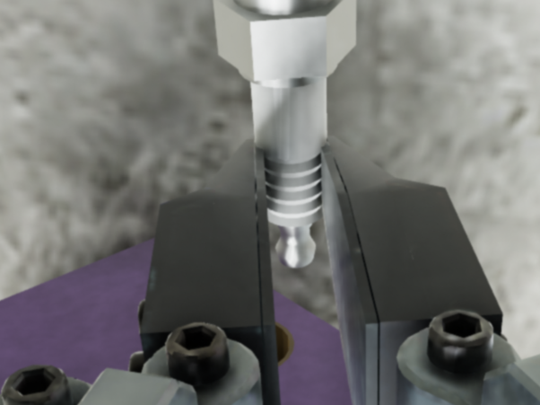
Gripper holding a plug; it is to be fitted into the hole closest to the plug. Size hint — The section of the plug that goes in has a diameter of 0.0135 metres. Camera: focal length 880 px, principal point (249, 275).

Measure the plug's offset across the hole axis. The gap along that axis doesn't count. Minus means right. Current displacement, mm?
-9.5 mm
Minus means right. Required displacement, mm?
9.5 mm
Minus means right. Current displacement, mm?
-9.5 mm
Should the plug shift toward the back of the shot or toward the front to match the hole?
Toward the back
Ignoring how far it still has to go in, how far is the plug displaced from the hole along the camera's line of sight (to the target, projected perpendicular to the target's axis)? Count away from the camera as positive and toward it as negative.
-2.6 mm
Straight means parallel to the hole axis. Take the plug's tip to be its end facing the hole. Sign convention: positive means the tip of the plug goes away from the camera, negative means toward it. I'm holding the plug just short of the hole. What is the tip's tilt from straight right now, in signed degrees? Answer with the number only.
9
